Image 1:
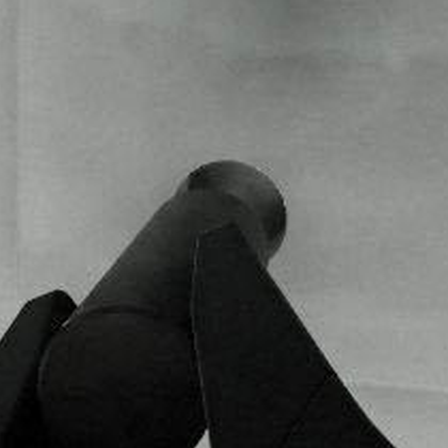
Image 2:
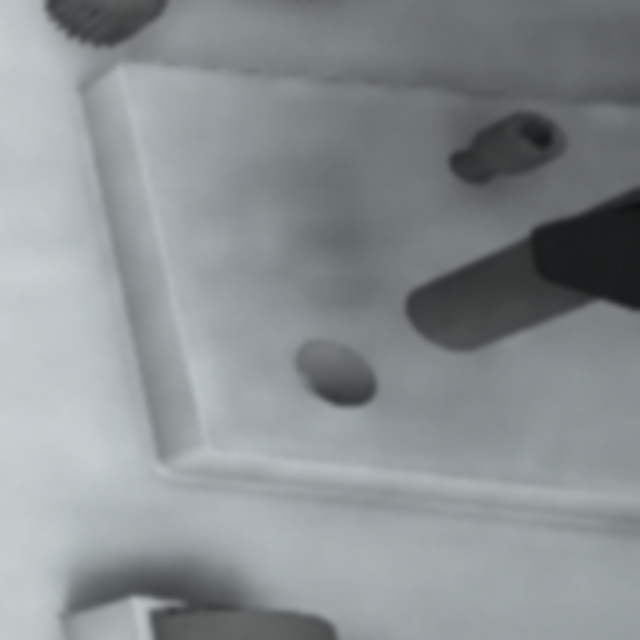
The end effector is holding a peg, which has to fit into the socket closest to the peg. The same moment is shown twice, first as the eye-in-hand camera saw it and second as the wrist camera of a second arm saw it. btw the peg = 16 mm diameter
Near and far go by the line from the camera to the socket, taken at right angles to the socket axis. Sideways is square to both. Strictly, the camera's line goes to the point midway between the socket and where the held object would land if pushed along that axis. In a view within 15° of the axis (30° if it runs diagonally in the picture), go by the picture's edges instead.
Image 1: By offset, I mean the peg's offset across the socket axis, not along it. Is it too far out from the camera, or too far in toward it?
Too far in toward the camera, 2 mm.
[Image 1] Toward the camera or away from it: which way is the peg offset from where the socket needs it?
Toward
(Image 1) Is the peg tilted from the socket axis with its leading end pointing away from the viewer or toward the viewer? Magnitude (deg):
1° away
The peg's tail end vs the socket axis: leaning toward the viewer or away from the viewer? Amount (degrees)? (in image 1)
1° toward
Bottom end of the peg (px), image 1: [206, 250]
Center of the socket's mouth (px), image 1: [228, 217]
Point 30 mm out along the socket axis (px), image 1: [193, 281]
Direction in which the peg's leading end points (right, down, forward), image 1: [0.14, -0.13, 0.98]
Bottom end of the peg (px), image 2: [444, 319]
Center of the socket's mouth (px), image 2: [336, 372]
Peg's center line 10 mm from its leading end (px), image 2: [494, 297]
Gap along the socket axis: 24 mm
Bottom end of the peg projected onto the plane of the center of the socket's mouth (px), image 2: [336, 363]
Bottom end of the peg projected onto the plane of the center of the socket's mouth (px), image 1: [233, 203]
